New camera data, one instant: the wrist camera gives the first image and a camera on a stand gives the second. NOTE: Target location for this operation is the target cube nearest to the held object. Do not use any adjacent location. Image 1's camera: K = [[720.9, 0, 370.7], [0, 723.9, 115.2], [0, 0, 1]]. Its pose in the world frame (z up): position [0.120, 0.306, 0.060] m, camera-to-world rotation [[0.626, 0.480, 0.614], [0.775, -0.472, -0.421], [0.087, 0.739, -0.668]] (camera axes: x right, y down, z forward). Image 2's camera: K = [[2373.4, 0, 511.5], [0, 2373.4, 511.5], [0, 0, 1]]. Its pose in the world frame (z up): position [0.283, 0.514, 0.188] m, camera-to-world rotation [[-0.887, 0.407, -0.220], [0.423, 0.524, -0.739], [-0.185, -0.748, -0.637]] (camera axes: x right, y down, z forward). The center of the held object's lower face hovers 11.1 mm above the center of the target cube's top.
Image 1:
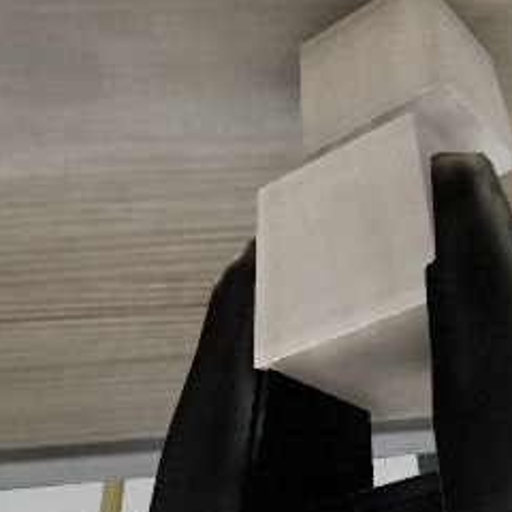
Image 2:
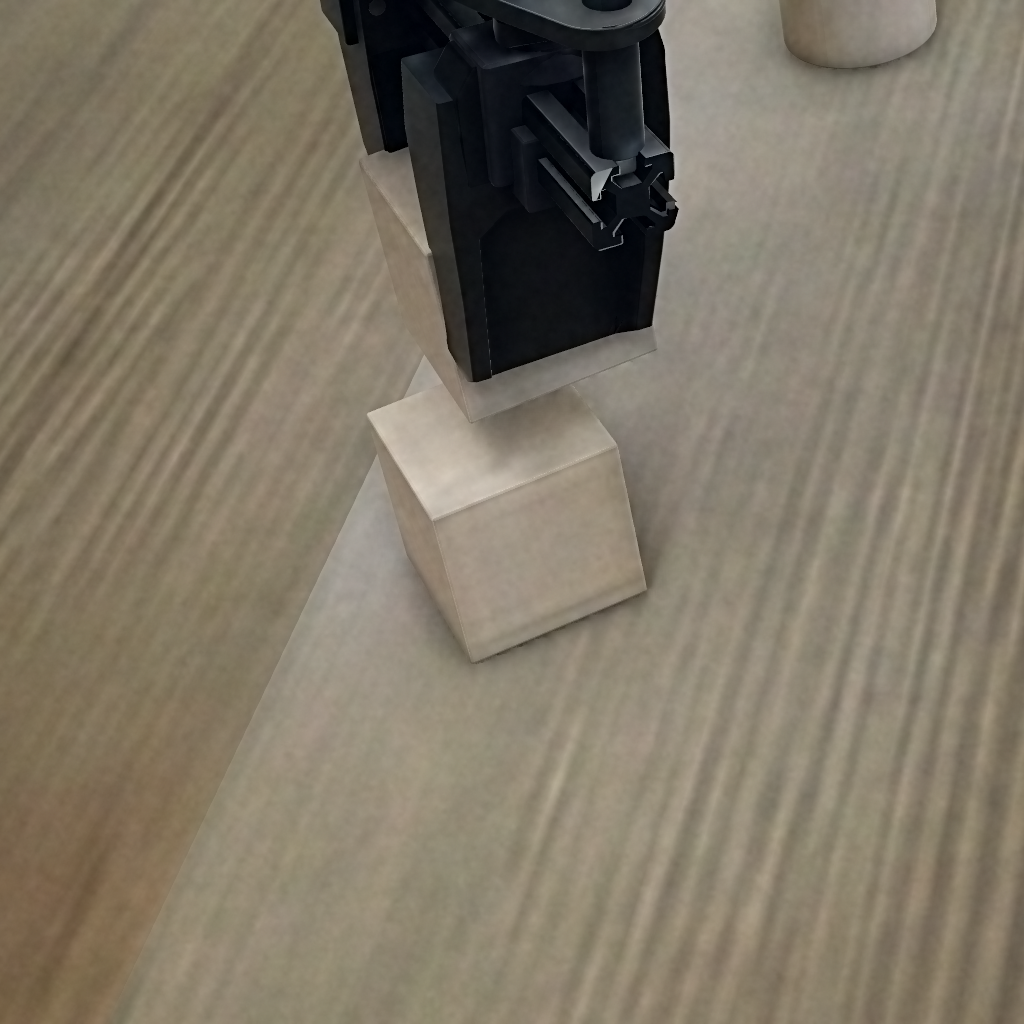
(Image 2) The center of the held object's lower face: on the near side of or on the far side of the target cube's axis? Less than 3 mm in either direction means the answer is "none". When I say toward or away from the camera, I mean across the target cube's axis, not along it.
far side
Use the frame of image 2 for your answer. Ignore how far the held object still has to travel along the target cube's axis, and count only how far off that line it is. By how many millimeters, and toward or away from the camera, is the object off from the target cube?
3.9 mm away from the camera.
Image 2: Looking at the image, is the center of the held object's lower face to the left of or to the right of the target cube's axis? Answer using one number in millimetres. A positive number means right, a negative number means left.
8.5
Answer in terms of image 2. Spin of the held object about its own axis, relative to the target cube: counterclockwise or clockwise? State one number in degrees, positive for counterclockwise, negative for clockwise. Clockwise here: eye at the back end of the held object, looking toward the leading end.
-1
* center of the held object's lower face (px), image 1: (384, 193)
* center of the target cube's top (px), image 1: (415, 161)
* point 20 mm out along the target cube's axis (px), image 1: (431, 260)
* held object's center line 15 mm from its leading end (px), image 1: (394, 277)
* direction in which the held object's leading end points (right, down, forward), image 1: [-0.08, -0.75, 0.66]
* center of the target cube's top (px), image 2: (488, 427)
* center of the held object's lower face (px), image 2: (528, 336)
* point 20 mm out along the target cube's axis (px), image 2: (460, 315)
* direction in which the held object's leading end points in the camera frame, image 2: [0.19, 0.75, 0.63]
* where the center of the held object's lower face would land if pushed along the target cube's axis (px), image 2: (542, 397)
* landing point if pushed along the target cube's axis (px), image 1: (377, 140)
